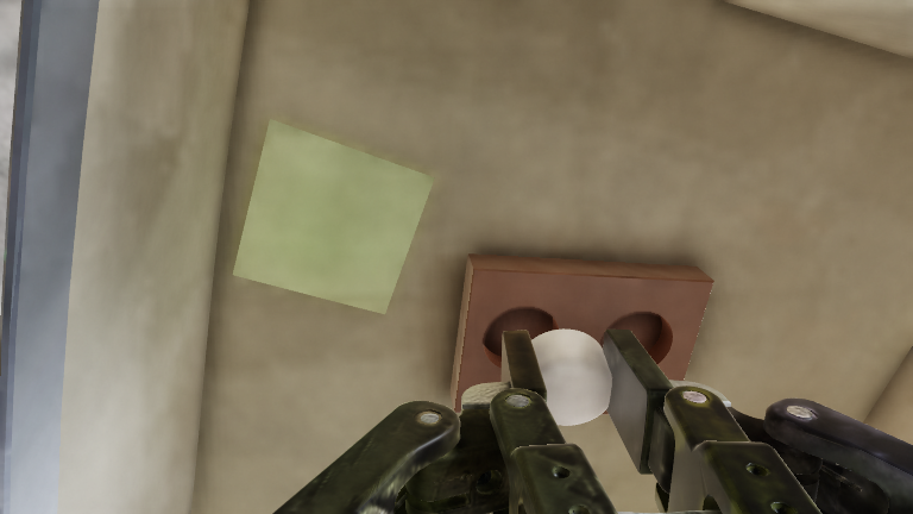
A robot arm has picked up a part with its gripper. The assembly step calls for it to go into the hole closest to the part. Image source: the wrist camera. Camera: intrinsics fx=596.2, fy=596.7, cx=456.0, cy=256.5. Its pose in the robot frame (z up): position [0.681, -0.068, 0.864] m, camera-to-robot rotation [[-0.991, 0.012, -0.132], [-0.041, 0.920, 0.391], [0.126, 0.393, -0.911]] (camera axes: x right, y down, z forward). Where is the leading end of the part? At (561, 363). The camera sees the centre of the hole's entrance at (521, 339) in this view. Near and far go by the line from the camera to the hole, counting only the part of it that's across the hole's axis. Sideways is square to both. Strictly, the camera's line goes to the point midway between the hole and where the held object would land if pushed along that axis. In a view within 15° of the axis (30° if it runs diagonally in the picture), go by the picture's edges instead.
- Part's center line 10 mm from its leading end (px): (567, 385)
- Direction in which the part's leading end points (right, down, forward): [0.01, -0.45, 0.89]
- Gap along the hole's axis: 28 mm
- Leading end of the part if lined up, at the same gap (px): (543, 389)
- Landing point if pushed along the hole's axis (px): (537, 316)

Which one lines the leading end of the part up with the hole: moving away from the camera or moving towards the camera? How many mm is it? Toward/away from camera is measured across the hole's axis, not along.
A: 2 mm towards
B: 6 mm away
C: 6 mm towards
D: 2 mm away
B

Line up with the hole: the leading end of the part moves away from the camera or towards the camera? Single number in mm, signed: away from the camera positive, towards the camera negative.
+6

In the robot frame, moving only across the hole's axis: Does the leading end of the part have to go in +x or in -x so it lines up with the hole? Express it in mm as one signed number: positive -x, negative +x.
-5

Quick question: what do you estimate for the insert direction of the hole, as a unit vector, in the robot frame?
[0.00, 0.00, -1.00]

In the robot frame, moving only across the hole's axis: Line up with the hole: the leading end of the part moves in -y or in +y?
+y

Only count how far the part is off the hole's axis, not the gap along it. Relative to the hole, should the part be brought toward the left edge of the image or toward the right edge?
It should be brought toward the left edge.

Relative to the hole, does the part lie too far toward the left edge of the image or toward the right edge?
It lies too far toward the right edge.

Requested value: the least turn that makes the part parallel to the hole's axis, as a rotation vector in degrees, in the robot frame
[4, -7, 0]

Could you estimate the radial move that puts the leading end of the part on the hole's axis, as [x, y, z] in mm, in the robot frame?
[4.7, 8.8, 0.0]

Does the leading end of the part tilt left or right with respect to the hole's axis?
Right
